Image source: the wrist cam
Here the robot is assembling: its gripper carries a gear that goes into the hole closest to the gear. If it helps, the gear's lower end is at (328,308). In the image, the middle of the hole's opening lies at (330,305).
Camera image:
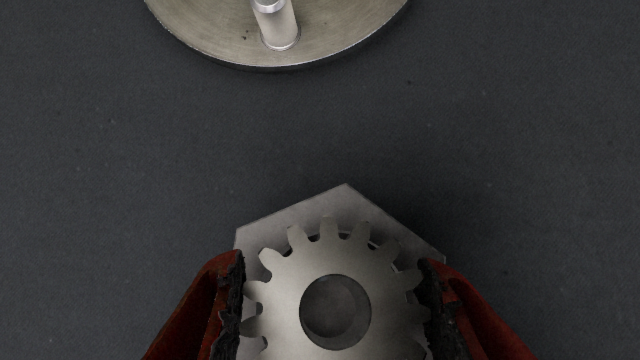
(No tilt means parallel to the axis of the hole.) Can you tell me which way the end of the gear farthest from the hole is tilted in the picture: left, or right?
Right

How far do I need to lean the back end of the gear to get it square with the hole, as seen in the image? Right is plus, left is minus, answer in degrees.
-7°

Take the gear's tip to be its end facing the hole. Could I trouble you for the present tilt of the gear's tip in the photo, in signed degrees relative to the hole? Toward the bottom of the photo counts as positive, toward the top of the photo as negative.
+6°
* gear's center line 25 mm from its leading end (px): (335,311)
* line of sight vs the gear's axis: 4 degrees
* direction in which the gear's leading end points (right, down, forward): [-0.04, 0.29, 0.96]

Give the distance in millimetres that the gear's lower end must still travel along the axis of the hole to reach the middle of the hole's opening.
Can't tell exactly when looking along the axis: about 0 to 8 mm. A side view would settle it.
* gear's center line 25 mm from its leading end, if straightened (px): (321,323)
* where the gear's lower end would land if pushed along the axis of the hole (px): (329,306)
